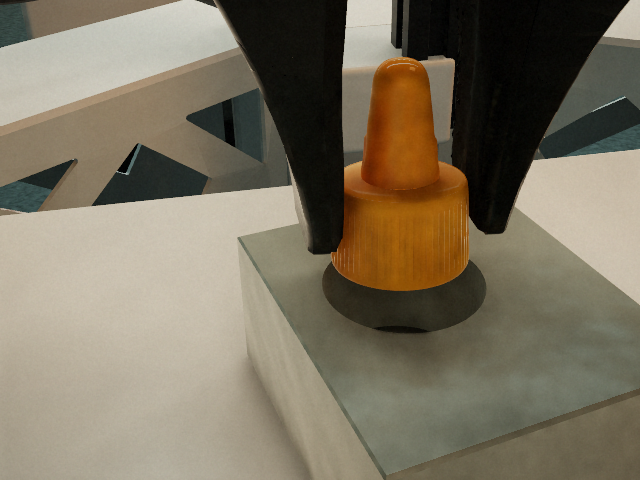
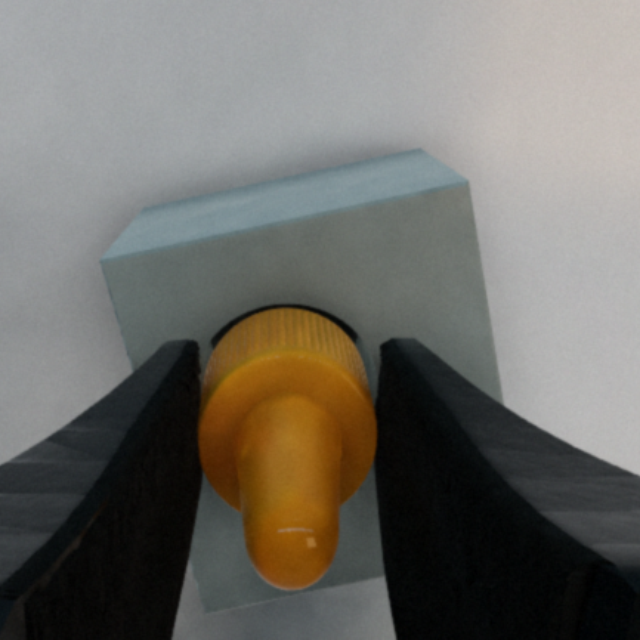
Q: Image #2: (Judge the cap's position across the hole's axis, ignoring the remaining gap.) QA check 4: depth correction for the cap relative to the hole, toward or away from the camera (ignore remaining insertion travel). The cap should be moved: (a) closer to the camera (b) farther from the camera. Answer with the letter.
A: b
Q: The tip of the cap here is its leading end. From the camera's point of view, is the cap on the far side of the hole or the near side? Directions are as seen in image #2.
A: The near side
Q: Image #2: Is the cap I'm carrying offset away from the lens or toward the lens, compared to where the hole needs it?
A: It's offset toward the lens.
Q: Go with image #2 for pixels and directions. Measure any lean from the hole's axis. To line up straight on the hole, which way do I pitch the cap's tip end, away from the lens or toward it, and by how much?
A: Toward the lens, 7°
